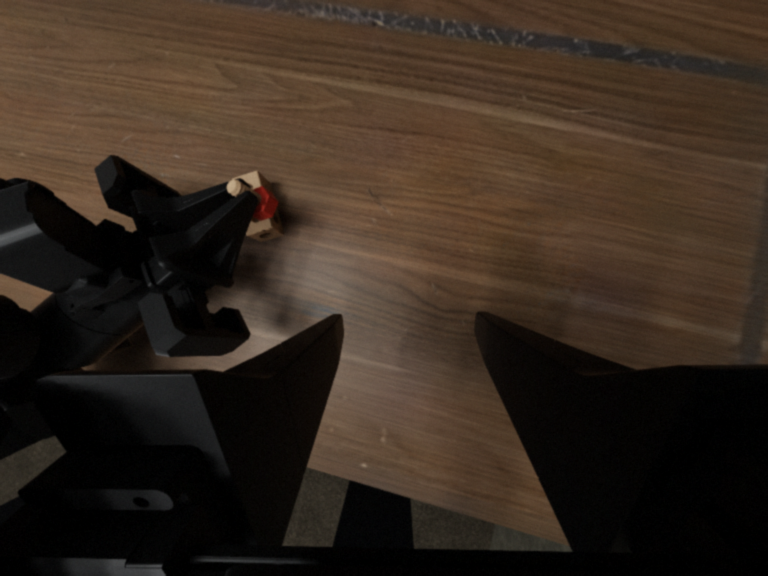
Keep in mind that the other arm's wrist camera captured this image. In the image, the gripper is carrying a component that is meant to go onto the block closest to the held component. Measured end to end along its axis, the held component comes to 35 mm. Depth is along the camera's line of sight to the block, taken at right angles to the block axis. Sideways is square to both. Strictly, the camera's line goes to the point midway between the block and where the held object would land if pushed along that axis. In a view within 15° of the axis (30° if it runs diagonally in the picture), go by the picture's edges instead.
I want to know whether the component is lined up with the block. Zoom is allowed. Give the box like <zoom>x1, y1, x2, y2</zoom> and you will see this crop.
<zoom>190, 120, 350, 280</zoom>
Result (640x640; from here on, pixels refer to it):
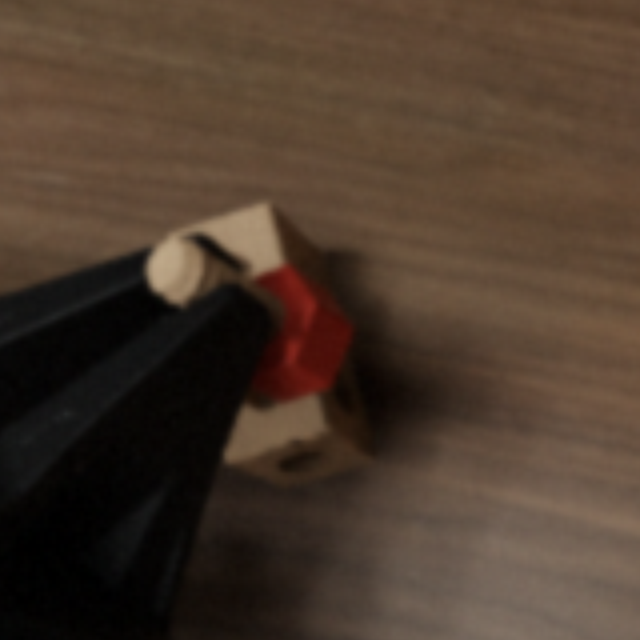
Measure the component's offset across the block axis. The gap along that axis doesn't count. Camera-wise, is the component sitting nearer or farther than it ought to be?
nearer
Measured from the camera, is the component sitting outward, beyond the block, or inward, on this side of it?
Inward
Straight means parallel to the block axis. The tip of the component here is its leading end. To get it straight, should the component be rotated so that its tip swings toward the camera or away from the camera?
Away from the camera
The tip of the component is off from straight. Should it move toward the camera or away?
away
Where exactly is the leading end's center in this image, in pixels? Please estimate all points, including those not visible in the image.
(306, 348)
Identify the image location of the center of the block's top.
(247, 331)
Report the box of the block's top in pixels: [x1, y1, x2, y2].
[165, 199, 330, 464]
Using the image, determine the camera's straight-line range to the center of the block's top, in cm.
28.6 cm
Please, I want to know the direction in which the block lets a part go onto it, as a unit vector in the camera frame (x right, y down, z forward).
[0.05, 0.05, 1.00]
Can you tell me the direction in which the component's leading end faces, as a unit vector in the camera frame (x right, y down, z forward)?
[0.33, 0.16, 0.93]
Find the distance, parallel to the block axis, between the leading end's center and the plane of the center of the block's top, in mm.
15.3 mm
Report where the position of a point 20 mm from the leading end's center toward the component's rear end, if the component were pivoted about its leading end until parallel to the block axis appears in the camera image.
(256, 311)
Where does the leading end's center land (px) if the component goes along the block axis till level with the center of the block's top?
(339, 371)
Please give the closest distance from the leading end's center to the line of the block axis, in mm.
25.2 mm
